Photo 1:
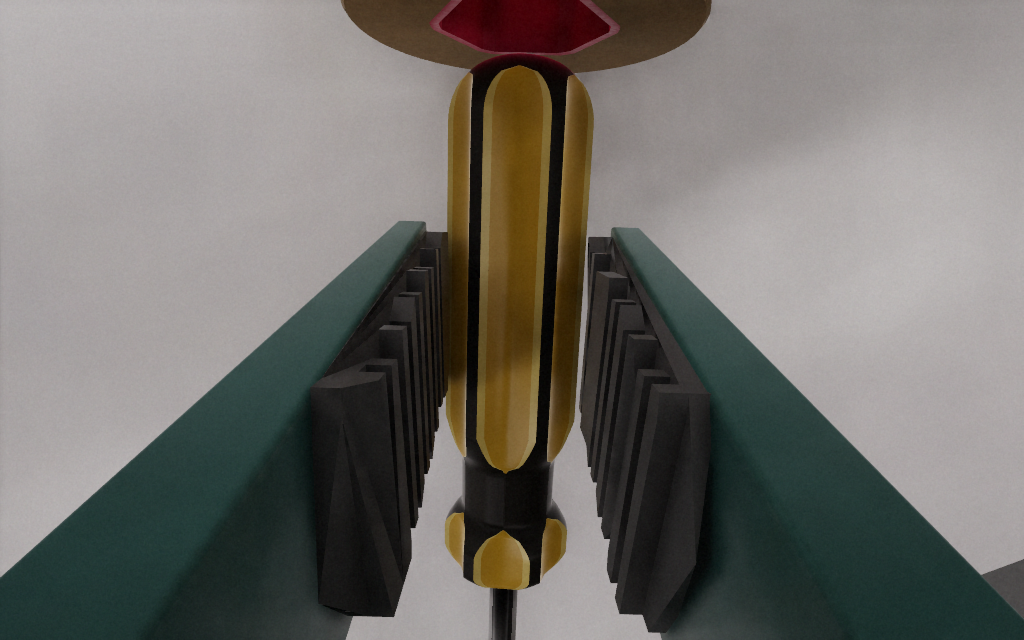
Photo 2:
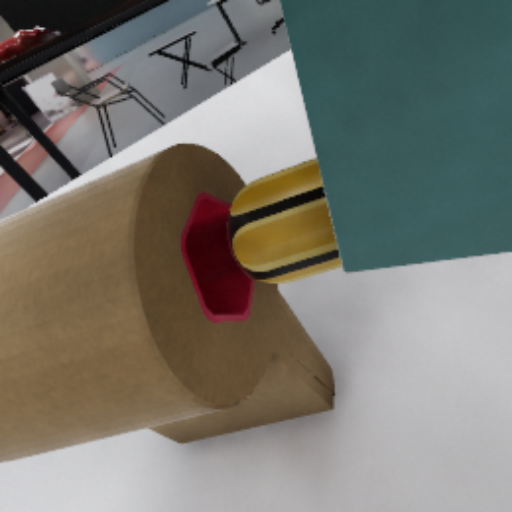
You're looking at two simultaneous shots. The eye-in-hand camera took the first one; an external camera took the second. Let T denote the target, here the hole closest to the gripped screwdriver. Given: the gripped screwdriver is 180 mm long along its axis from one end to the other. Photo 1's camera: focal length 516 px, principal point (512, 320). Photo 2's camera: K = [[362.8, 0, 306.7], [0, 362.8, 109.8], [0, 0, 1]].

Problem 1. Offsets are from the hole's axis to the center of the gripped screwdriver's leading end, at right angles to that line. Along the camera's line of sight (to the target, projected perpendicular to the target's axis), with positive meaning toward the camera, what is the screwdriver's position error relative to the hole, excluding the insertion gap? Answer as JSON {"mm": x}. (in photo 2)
{"mm": 1.3}

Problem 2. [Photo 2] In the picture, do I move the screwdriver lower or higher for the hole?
Move it lower in the picture.
